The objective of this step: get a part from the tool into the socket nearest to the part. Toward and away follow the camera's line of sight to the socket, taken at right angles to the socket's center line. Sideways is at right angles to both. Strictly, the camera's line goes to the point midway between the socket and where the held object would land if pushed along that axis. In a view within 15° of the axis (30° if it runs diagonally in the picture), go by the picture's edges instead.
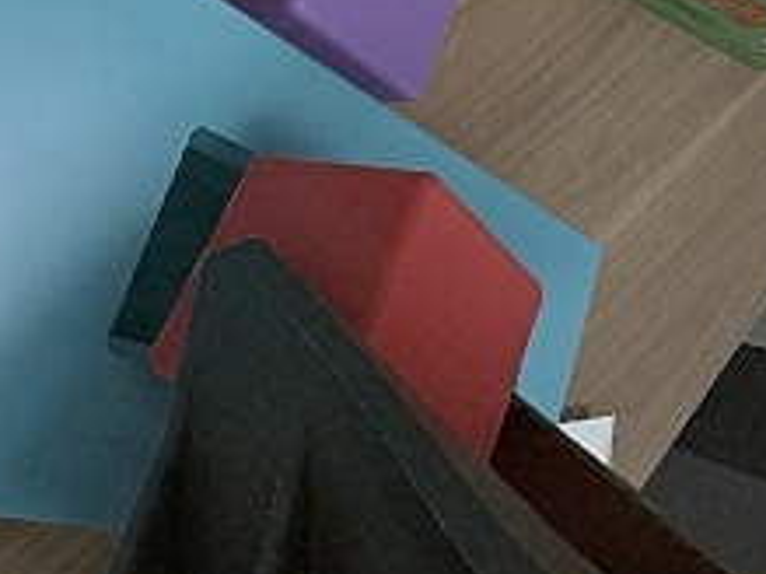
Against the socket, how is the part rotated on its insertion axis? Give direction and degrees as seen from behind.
Clockwise 9°
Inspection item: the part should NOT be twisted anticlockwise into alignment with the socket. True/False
False
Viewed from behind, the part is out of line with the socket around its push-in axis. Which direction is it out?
Clockwise
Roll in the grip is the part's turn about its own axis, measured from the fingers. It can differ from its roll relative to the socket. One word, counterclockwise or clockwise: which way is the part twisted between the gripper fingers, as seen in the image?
clockwise
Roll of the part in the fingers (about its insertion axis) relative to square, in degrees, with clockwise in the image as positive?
9°
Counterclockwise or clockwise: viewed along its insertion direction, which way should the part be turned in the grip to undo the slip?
It should be turned counterclockwise in the grip.
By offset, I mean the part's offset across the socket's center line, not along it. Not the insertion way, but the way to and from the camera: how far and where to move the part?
5.5 mm closer to the camera
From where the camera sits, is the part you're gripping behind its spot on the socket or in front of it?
Behind
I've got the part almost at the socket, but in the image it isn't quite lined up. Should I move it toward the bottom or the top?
top
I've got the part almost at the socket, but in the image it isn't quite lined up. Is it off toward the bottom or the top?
bottom
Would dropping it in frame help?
No
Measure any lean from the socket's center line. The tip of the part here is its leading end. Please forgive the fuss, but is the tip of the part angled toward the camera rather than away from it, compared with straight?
Yes
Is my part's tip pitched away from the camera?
No.
